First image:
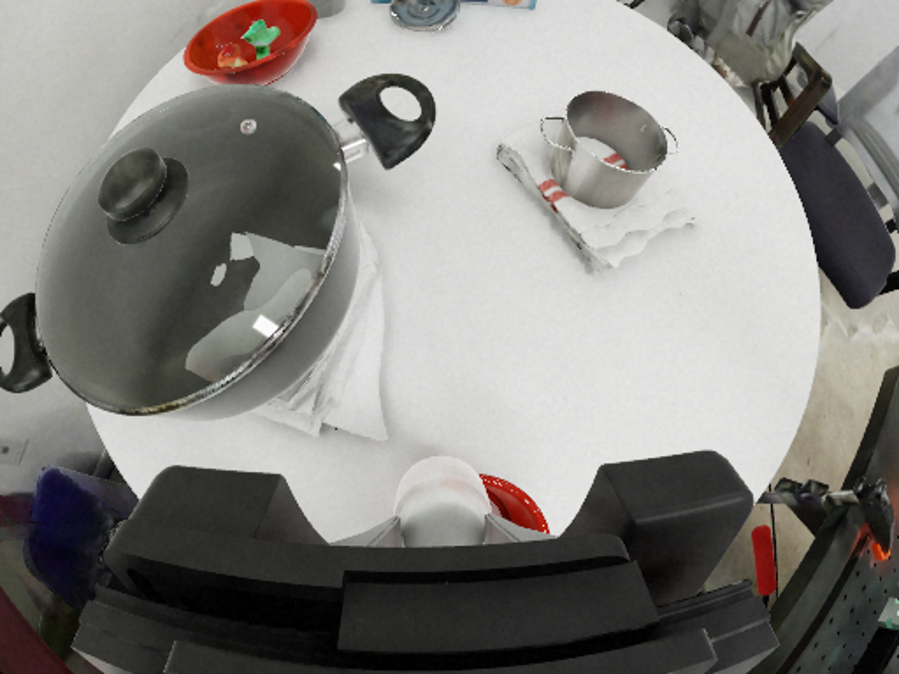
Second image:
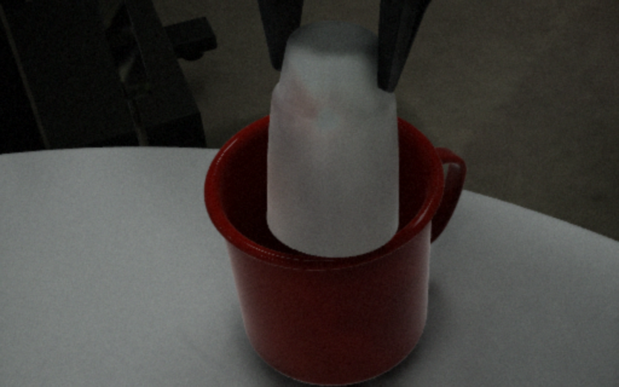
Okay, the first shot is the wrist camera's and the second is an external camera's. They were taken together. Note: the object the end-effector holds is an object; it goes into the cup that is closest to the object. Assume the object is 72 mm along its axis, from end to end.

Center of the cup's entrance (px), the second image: (322, 176)
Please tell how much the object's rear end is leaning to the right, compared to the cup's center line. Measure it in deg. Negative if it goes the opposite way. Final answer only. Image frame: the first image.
-1
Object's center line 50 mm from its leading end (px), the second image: (338, 89)
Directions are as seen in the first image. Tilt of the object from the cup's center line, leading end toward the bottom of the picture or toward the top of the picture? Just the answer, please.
Up
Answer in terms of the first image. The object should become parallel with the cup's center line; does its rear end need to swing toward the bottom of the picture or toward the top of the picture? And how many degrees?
Up, 12°
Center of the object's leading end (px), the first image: (441, 498)
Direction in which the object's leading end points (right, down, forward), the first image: [-0.04, 0.08, 1.00]
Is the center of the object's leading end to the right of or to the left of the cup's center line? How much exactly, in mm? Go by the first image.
Left, 18 mm
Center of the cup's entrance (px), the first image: (472, 554)
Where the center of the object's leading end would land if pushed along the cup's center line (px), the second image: (334, 247)
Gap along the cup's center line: 13 mm
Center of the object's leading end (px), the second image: (332, 220)
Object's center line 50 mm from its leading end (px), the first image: (443, 534)
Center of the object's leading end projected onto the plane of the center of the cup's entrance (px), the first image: (440, 495)
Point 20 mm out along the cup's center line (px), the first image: (477, 562)
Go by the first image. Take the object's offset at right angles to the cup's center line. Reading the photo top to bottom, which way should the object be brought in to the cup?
Toward the bottom
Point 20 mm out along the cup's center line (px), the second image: (318, 135)
